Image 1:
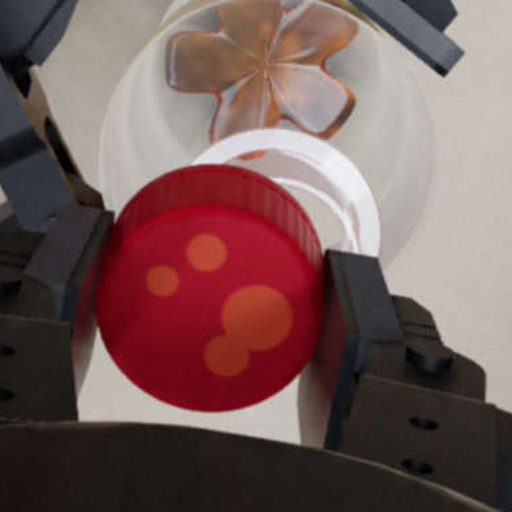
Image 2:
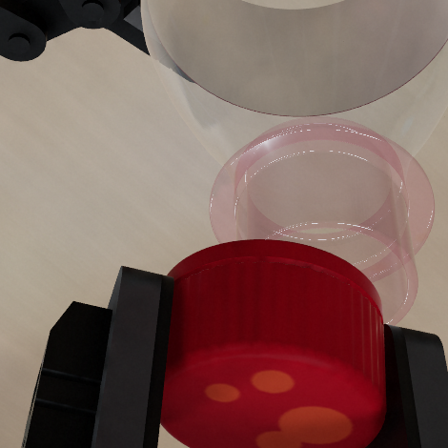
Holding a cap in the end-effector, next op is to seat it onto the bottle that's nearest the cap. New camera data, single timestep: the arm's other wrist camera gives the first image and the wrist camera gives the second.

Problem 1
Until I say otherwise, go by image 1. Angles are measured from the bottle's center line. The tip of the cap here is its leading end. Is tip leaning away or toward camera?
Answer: toward
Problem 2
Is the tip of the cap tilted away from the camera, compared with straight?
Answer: No
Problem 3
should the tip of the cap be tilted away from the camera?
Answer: yes
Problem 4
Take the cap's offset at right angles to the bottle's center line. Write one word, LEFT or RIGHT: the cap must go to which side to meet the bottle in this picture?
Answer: RIGHT
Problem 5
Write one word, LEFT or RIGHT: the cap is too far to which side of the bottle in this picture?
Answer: LEFT
